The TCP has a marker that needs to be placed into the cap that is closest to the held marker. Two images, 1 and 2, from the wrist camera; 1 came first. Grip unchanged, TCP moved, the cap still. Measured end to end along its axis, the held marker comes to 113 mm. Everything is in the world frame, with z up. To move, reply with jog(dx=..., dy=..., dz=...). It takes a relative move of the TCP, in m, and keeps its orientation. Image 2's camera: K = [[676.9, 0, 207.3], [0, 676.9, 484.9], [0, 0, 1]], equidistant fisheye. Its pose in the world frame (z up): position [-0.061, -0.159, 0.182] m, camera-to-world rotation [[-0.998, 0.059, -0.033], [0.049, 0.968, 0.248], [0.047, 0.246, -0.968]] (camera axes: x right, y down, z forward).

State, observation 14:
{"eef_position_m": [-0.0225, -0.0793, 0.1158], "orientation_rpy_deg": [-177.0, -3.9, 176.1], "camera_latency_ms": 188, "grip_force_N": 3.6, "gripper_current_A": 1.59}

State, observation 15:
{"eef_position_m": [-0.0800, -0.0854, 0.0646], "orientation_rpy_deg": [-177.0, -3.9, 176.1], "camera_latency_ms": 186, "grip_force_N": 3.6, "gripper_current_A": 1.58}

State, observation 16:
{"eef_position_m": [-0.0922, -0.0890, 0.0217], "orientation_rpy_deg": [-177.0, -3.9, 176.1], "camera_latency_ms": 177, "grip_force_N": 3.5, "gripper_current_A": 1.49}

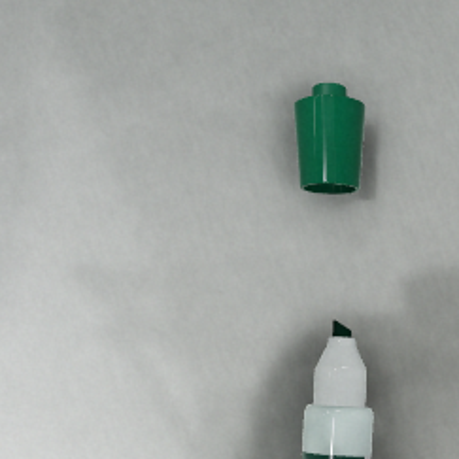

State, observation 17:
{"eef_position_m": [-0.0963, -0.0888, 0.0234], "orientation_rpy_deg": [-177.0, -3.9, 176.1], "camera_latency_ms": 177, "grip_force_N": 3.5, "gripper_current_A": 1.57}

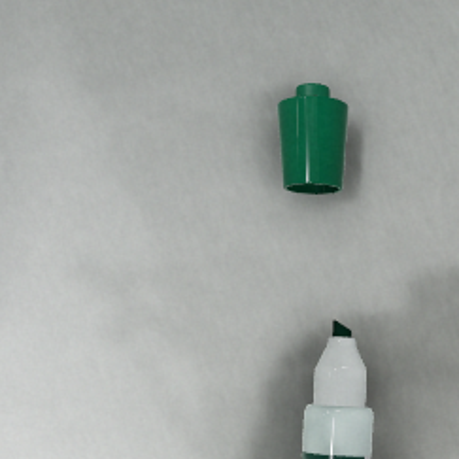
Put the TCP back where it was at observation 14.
jog(dx=0.0738, dy=0.0095, dz=0.0924)
